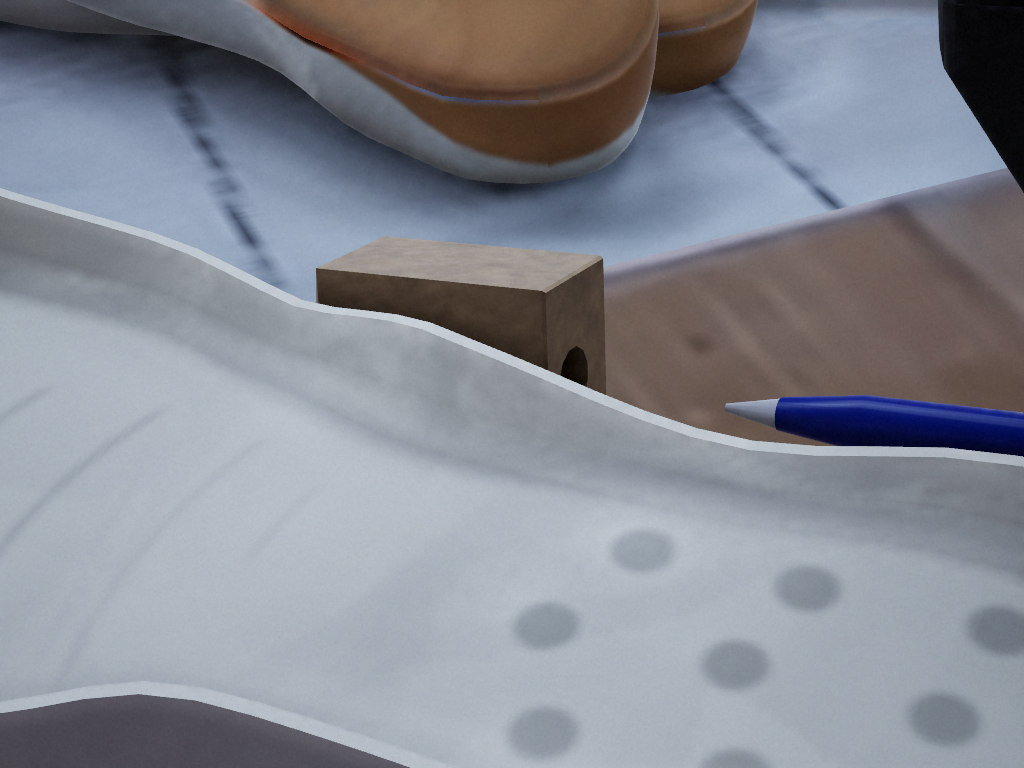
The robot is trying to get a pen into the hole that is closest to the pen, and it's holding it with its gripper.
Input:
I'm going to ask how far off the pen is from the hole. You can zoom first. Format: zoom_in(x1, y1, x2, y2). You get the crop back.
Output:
zoom_in(490, 60, 1000, 570)
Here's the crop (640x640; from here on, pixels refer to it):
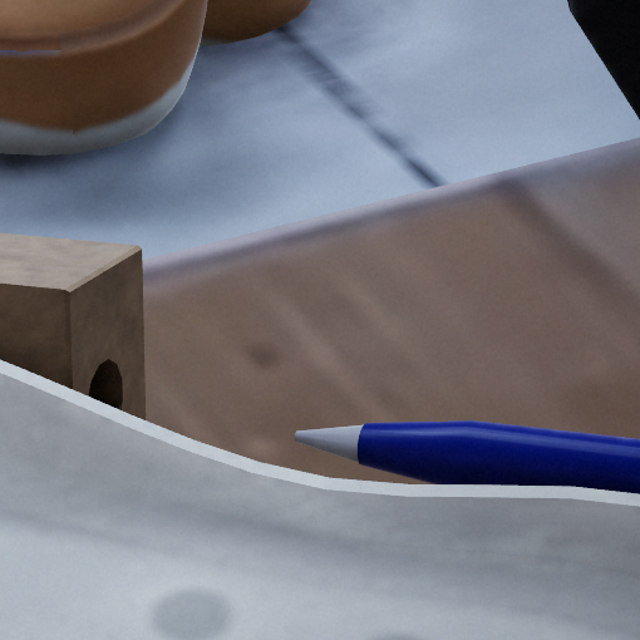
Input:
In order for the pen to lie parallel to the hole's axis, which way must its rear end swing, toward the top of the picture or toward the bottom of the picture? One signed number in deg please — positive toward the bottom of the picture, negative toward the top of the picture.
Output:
0.3
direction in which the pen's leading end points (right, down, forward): [-0.89, -0.11, 0.44]
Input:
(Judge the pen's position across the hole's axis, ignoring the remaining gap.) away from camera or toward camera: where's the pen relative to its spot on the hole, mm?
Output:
away from camera, 2.8 mm
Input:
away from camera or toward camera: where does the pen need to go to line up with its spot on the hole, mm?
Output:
toward camera, 2.8 mm
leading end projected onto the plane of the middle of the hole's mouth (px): (113, 413)
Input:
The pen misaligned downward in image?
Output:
Yes
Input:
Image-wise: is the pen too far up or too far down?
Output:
Too far down
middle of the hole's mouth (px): (105, 402)
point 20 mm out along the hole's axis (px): (266, 422)
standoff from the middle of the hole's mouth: 22.6 mm
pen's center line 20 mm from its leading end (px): (469, 456)
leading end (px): (296, 436)
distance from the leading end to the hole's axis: 3.1 mm
